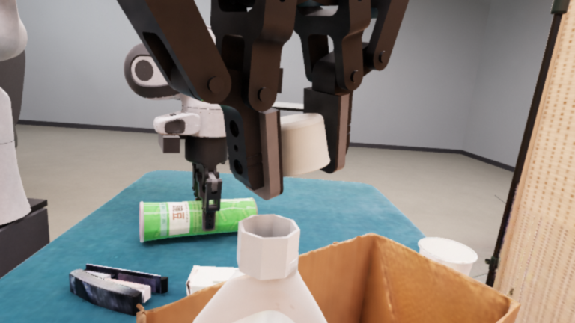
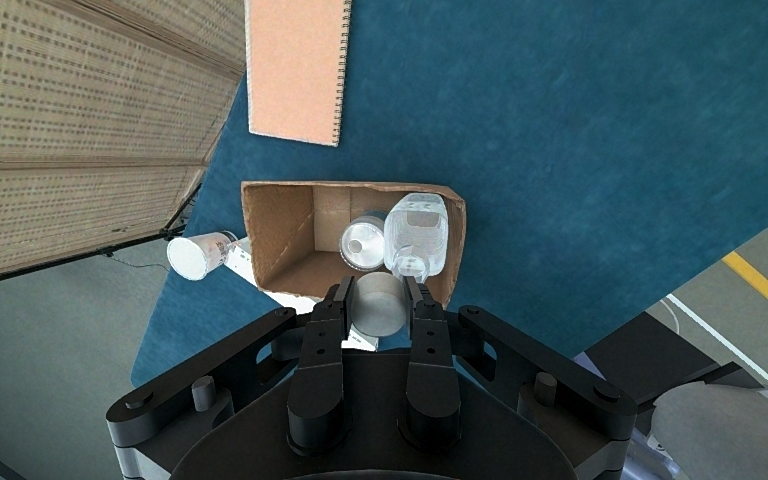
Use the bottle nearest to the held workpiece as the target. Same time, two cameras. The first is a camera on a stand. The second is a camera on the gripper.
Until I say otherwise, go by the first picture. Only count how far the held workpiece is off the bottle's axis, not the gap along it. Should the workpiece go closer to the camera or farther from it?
Closer

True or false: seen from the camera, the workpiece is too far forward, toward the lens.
False

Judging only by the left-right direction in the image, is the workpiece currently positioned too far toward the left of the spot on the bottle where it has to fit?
No

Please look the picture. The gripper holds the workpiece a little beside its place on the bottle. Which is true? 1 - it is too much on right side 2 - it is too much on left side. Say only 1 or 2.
1

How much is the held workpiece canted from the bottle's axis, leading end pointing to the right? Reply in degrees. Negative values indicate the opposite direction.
+14

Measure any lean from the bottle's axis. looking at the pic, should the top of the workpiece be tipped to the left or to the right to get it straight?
right

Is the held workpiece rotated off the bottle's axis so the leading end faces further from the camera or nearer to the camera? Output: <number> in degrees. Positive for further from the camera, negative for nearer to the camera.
+1
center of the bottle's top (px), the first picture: (269,225)
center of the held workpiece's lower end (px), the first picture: (294,165)
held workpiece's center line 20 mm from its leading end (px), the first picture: (287,122)
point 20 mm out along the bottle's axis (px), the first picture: (272,179)
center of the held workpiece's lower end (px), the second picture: (379,293)
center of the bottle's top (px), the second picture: (409,271)
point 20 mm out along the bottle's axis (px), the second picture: (406,285)
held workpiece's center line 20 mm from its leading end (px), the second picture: (378,316)
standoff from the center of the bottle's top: 23.1 mm
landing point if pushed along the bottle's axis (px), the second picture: (386,277)
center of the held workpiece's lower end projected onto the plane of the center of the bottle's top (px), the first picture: (290,213)

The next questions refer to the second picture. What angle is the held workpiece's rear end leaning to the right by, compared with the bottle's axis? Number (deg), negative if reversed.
+14

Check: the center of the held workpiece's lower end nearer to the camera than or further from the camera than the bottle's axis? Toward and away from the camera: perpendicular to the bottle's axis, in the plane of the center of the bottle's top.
further

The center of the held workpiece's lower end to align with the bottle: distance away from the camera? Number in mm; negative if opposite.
-10.4
